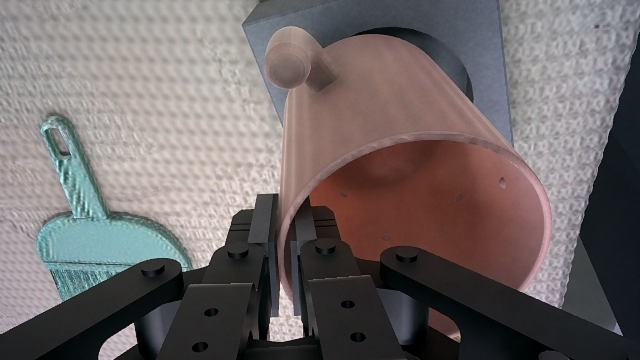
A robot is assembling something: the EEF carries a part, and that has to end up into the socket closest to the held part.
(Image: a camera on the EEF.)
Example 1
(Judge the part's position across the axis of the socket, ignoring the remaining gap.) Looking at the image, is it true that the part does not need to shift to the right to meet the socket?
No
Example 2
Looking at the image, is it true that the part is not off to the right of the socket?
Yes
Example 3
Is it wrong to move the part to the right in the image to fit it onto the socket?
No
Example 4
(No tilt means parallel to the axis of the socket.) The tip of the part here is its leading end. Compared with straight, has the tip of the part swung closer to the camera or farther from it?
farther
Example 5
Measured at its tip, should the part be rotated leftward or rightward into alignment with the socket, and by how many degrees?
Rightward, 11°
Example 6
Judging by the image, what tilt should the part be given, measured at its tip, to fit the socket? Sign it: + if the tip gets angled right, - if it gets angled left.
11°
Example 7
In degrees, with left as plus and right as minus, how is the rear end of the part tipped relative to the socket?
-11°
